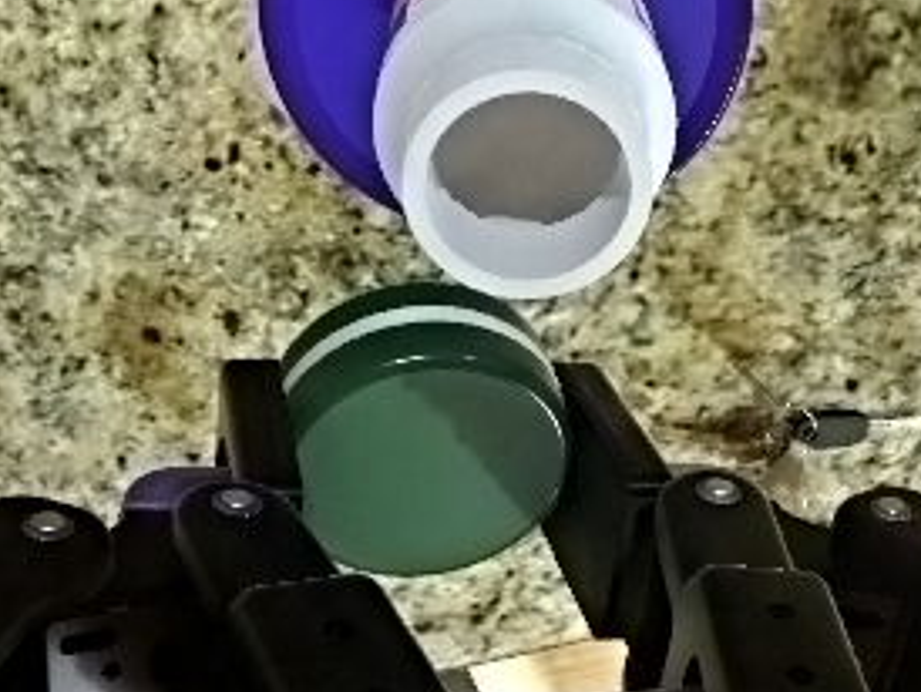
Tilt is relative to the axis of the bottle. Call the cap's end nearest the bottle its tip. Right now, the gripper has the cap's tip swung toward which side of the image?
Left

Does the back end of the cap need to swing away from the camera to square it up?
No

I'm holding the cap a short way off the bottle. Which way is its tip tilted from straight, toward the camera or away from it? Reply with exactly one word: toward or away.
toward

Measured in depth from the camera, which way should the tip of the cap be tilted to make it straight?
Away from the camera

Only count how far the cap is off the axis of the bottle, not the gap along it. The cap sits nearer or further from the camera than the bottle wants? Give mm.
Further, 16 mm.

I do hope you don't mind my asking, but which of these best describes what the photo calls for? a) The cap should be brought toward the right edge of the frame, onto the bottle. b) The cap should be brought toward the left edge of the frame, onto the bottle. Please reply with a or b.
a
